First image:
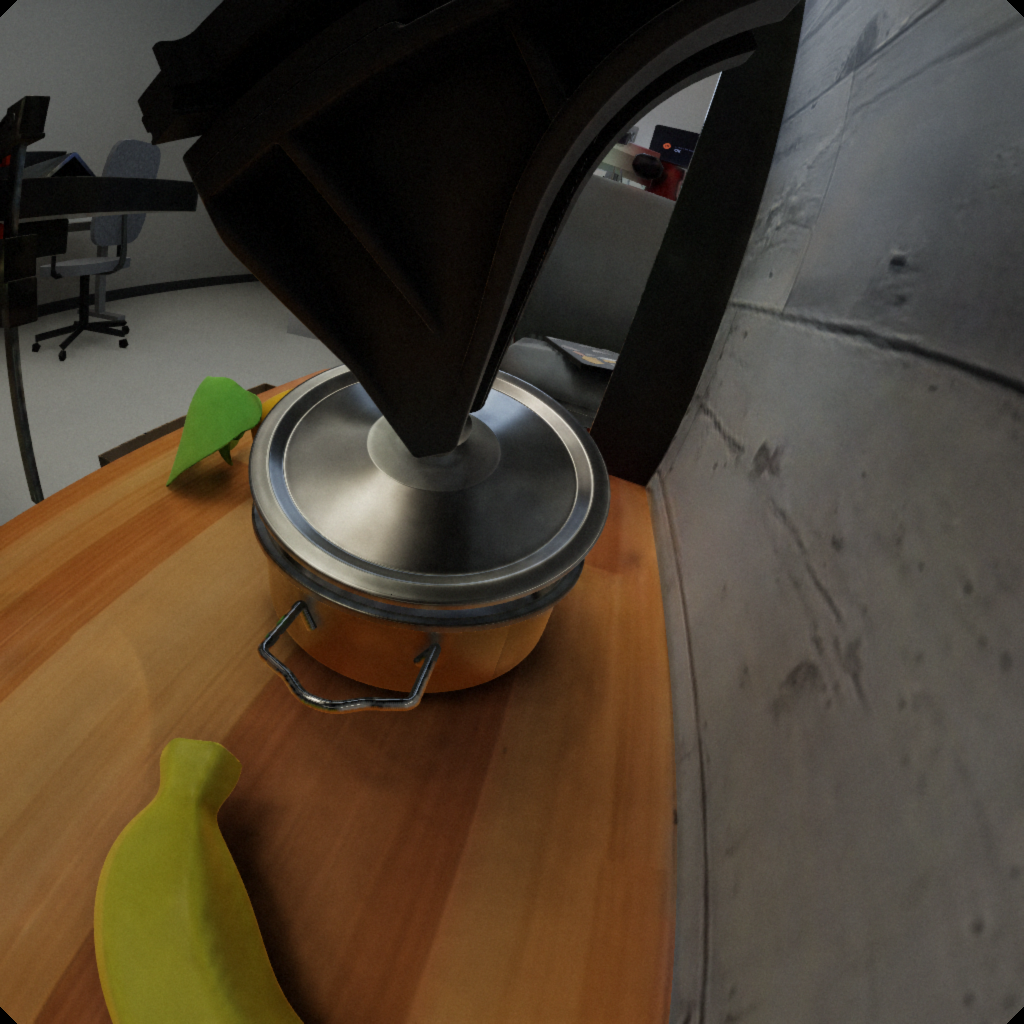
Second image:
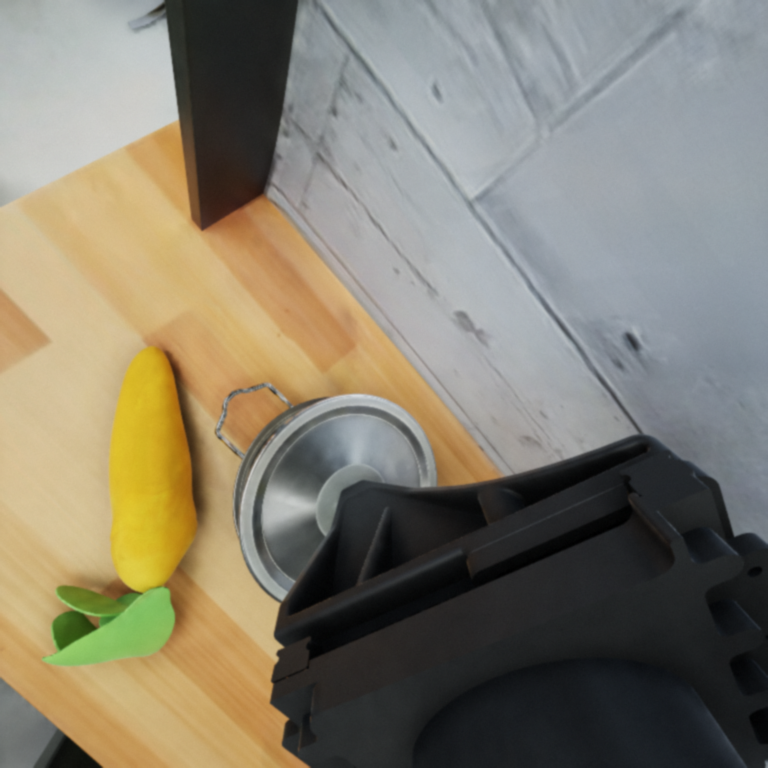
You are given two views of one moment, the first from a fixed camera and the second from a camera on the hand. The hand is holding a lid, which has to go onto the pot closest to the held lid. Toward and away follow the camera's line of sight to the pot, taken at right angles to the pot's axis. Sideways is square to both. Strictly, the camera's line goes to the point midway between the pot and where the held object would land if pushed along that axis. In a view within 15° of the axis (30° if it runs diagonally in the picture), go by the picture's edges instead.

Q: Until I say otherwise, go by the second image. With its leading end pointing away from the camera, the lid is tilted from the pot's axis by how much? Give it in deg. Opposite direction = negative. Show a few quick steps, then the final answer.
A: Leading end at (349, 501)
10 mm back along its center line: (359, 508)
If it were straight, that would be at (355, 504)
The difference has a component of 6.3 px further from the camera
At about 2.18 px/mm, that's 6.3 / 2.18 = 2.9 mm
Its rear end leans asin(2.9 / 10) = 17° that way, so its leading end points nearer to the camera
So: -17
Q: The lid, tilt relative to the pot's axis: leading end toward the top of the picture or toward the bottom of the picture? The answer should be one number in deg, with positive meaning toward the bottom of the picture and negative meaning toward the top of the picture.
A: -2
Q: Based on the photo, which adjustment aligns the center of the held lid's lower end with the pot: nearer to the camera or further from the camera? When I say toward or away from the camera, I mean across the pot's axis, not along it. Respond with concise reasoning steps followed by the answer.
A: The second image: leading end at (349, 501), pot at (337, 494)
The first image: leading end at (433, 454), pot at (422, 506)
Let g be the gap along the axis, d the offset away from the second image's camera, and s the offset downward in the second image
s ≈ -0.2 mm
In the second image it looks 6.1 mm out along the axis: 0.26 g + 0.97 d = 6.1
In the first image it looks 14.5 mm out along the axis: 0.87 g - 0.5 d = 14.5
Solving: g = 17.6 mm, d = 1.6 mm
So: Nearer
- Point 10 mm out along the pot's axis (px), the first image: (428, 476)
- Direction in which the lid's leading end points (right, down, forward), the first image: [-0.21, 0.67, 0.71]
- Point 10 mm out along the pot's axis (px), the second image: (342, 497)
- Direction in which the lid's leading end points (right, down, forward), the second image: [-0.53, -0.07, 0.85]
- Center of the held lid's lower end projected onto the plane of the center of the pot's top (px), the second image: (340, 495)
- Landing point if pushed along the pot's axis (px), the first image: (423, 509)
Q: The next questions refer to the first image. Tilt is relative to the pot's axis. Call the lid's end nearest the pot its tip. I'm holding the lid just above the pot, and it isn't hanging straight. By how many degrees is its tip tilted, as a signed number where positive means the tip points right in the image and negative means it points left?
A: 2°
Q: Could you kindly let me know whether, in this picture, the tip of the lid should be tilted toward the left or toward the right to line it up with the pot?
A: The tip should be tilted toward the left.
